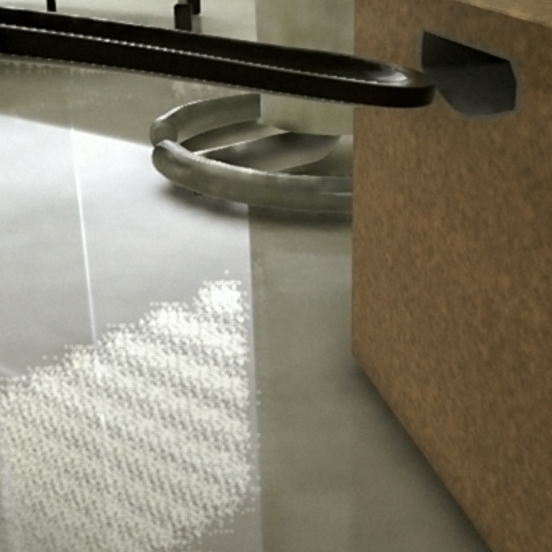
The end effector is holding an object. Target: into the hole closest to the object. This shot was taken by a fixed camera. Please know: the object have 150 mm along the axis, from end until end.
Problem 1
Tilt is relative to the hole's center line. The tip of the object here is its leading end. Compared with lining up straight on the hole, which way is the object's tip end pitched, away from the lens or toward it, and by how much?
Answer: Away from the lens, 2°

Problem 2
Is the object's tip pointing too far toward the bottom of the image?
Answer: Yes

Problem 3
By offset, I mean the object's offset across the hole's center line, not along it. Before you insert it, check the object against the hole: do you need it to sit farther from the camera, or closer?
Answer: Farther

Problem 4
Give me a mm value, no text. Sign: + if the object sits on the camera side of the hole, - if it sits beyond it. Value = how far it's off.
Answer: 1

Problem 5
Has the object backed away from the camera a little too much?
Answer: No
